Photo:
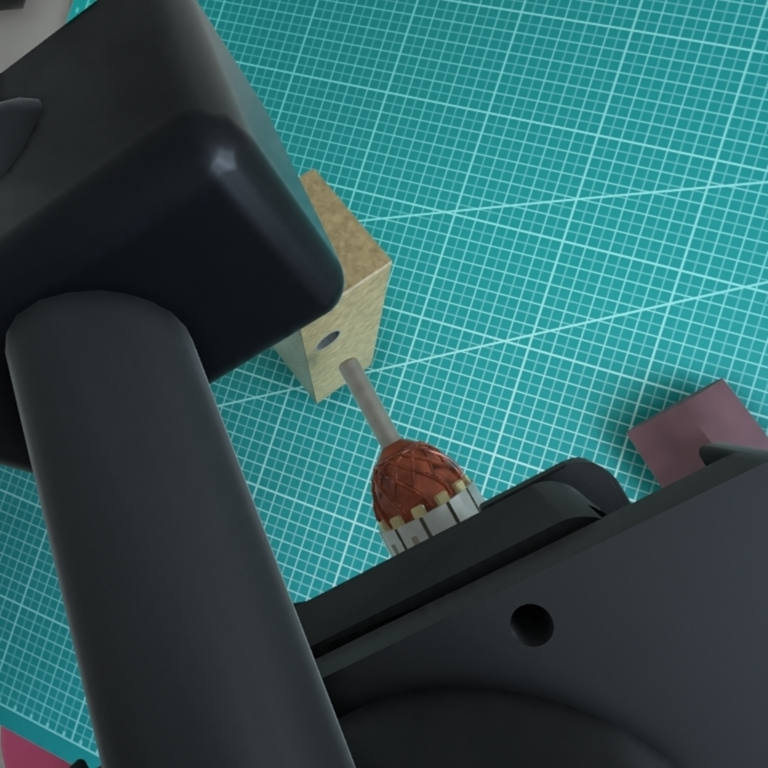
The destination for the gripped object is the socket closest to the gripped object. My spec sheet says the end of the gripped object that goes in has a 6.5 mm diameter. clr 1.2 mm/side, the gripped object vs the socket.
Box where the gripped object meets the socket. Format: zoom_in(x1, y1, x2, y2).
zoom_in(270, 280, 430, 440)
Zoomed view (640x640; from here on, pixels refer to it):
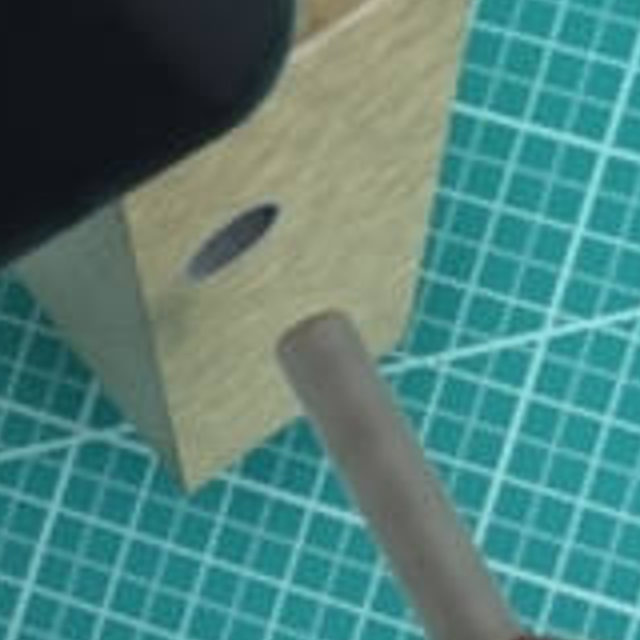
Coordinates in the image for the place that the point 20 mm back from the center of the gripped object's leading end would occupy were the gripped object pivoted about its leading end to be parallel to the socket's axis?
[467, 530]
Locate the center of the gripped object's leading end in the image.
[306, 325]
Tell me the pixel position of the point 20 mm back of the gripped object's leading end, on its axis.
[432, 555]
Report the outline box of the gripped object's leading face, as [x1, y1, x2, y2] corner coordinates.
[268, 303, 344, 347]
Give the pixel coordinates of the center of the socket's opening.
[233, 241]
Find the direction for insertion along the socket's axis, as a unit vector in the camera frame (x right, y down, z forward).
[-0.61, -0.77, 0.16]
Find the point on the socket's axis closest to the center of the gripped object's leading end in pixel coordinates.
[309, 338]
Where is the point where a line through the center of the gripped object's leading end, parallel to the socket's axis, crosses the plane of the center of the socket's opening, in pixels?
[228, 226]
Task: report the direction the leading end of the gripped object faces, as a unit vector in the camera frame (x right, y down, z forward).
[-0.48, -0.87, 0.13]
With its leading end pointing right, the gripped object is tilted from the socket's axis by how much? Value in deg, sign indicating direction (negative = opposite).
+9
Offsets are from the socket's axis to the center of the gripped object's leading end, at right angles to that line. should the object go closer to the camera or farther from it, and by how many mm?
farther from the camera, 3.8 mm
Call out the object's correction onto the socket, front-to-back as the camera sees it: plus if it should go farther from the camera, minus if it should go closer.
+3.8 mm
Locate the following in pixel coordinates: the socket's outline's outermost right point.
[278, 206]
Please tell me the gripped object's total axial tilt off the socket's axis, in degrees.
9°
